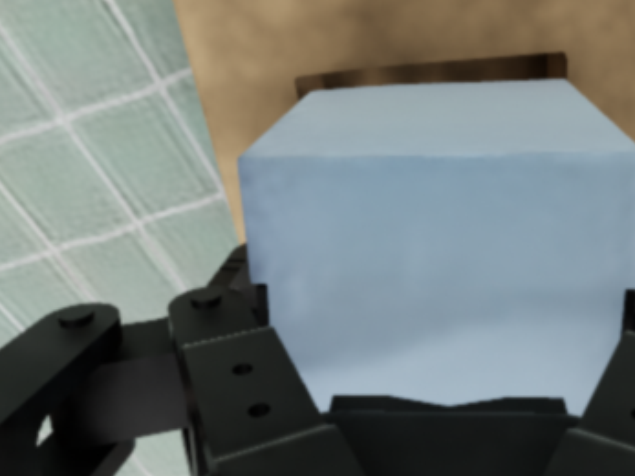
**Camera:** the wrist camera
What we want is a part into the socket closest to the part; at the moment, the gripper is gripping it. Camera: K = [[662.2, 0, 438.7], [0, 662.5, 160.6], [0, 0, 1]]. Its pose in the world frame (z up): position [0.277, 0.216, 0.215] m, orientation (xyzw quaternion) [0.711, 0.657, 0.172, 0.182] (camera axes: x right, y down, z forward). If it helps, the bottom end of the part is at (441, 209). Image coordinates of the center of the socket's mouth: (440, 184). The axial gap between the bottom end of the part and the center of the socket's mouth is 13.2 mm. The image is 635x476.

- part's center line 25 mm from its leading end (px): (442, 244)
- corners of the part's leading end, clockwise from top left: (308, 86), (566, 78), (561, 320), (328, 326)
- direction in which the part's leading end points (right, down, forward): [0.00, -0.27, 0.96]
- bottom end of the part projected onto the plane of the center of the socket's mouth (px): (440, 185)
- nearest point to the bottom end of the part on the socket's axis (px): (441, 208)

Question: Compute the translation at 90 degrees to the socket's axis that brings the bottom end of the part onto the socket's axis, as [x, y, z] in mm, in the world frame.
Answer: [-0.3, 0.0, 0.0]

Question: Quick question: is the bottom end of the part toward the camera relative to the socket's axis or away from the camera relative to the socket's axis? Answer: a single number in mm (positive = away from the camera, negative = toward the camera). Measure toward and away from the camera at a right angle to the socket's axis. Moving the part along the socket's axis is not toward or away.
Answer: 0.3

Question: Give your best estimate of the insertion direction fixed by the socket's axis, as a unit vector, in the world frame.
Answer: [0.00, 0.00, -1.00]

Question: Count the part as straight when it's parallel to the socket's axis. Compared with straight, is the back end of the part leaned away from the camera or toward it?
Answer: Toward the camera

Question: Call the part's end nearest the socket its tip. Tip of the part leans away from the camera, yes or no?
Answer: Yes

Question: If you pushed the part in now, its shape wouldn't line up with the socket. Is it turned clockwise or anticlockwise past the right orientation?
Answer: It's turned clockwise past it.

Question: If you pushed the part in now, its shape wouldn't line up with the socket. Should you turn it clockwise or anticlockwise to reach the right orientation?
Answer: Turn it anticlockwise.
